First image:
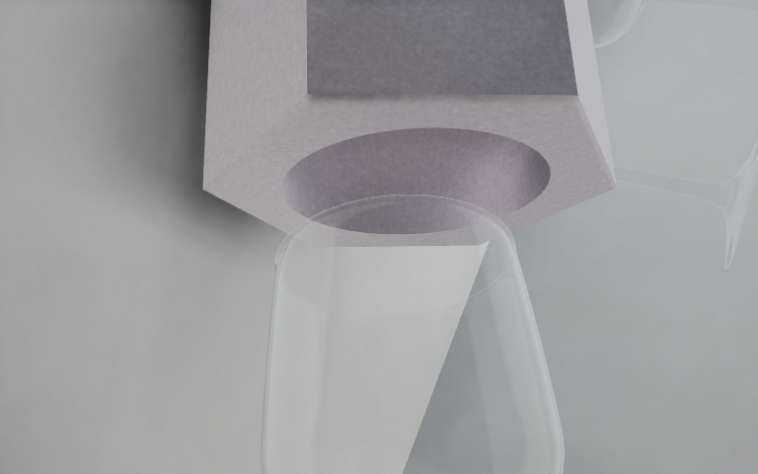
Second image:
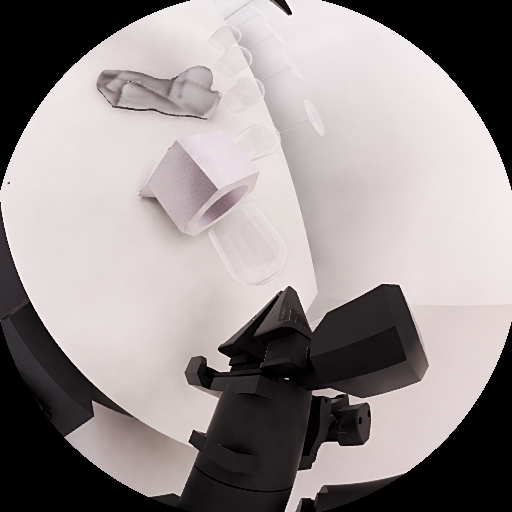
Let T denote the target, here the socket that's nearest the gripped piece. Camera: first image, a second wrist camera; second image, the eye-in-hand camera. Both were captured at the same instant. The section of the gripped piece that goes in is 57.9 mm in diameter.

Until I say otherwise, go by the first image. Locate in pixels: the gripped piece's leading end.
(395, 263)
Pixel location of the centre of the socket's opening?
(415, 190)
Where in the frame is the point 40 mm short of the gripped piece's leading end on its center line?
(408, 438)
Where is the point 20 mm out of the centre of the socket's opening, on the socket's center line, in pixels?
(420, 276)
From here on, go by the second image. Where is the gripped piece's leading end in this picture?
(233, 220)
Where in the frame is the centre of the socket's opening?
(223, 206)
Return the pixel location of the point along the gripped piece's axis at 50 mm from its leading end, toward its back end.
(261, 264)
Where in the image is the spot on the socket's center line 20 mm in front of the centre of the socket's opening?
(236, 223)
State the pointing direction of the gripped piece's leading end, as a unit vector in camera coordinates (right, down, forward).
[-0.54, -0.83, 0.12]
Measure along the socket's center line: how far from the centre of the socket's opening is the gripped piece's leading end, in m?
0.015 m
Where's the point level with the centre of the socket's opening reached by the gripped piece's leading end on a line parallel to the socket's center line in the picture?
(223, 208)
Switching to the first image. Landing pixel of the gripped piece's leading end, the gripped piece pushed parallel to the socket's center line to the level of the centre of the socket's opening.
(392, 203)
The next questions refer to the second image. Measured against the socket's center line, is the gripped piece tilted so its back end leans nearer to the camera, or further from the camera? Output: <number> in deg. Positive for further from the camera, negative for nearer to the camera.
-12
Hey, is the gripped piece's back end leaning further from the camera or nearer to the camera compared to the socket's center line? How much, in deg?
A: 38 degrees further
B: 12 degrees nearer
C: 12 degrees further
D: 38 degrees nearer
B
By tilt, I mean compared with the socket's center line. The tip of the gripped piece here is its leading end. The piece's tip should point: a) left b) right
a
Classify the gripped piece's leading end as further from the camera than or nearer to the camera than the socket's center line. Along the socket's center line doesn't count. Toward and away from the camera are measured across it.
further
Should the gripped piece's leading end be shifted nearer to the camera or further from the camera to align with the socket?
nearer
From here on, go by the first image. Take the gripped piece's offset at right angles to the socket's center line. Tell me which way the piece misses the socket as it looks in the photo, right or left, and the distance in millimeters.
Left, 5 millimeters
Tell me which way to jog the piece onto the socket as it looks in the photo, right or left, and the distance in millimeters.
Right, 5 millimeters
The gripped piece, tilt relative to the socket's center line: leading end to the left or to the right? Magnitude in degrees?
left, 2 degrees
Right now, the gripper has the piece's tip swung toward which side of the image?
Left
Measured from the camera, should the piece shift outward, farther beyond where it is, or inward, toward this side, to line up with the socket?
Inward
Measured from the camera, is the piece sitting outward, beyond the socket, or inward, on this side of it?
Outward
